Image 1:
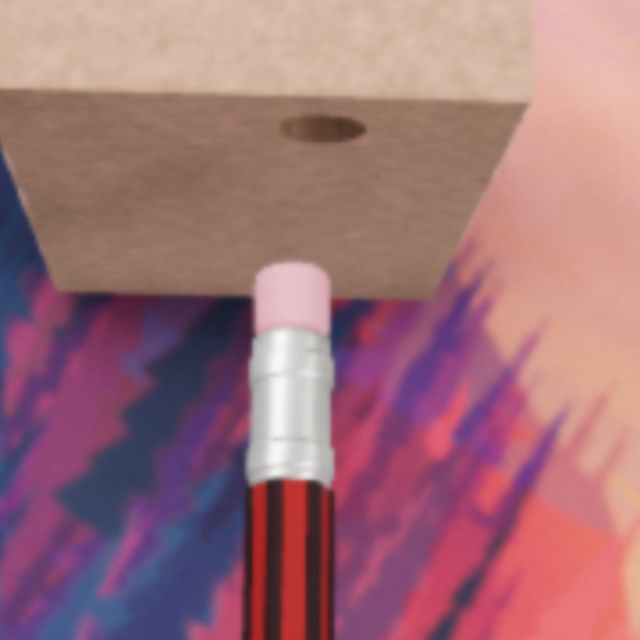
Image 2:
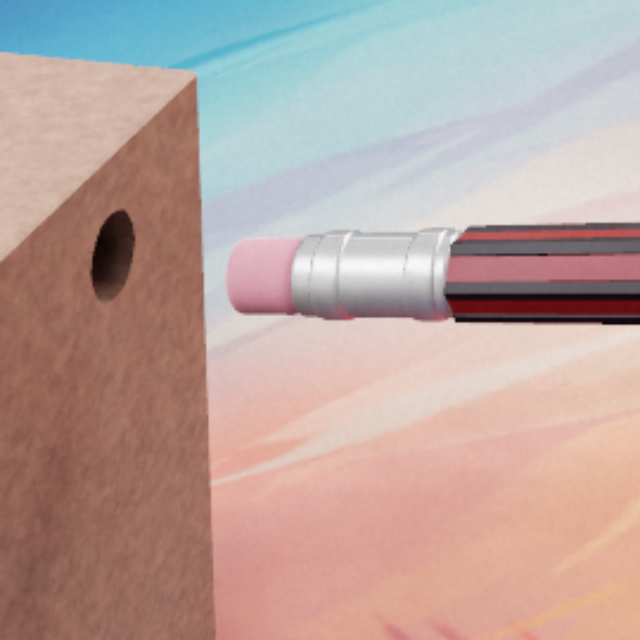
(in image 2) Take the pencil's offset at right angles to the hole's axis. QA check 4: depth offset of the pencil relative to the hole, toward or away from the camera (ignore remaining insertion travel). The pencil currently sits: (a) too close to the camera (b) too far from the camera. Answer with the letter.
a

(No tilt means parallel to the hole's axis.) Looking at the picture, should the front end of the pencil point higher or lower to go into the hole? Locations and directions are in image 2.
higher

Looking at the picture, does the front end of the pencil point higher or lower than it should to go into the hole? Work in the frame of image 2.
lower

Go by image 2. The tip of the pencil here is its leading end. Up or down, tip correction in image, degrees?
Up 8.0°

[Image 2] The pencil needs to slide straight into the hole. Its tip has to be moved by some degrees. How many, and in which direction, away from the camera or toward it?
4.9 degrees, toward the camera.

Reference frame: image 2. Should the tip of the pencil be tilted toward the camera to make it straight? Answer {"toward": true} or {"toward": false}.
{"toward": true}

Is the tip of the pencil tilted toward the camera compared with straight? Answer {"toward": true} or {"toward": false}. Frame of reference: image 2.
{"toward": false}
